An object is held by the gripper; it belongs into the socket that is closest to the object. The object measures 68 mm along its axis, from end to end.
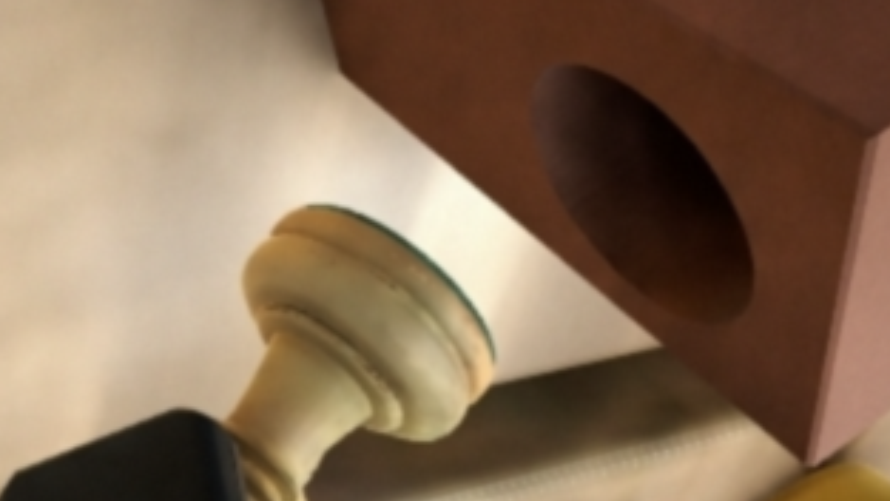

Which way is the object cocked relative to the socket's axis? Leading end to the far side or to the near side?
far side

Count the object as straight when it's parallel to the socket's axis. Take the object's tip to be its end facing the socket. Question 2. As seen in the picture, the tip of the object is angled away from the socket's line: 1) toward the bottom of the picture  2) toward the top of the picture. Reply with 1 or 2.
2

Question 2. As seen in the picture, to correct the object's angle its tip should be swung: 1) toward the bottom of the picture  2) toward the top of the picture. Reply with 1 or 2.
1

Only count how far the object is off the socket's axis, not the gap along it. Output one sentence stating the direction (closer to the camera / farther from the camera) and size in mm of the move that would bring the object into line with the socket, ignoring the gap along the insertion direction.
Move it 19.8 mm closer to the camera.

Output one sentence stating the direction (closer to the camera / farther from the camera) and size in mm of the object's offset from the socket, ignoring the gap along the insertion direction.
The object is 19.8 mm farther from the camera.

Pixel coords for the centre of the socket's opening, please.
[632, 195]

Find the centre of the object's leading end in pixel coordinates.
[389, 292]

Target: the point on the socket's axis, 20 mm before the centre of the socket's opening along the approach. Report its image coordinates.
[464, 308]

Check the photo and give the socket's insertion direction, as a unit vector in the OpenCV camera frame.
[0.83, -0.54, 0.14]

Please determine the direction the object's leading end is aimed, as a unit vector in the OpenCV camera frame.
[0.64, -0.70, 0.31]

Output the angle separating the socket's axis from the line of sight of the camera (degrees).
64

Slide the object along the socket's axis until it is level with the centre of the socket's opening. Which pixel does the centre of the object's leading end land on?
[533, 197]

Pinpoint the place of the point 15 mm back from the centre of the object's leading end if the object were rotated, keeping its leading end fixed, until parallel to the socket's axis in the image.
[276, 367]
